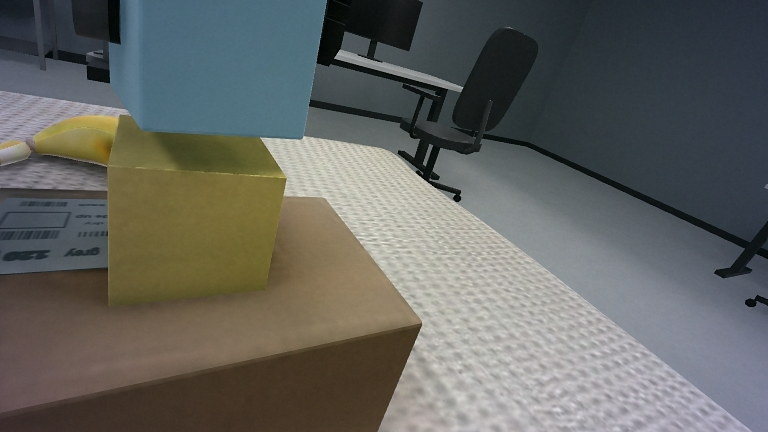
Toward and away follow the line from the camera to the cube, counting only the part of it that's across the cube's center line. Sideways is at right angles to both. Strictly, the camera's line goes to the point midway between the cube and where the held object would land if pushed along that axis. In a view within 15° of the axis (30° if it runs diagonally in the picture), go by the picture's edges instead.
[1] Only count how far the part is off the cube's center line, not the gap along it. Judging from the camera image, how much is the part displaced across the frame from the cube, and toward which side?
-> 1.2 mm toward the right

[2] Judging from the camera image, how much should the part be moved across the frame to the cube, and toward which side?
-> 1.2 mm toward the left

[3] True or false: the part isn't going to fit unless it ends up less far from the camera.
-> False
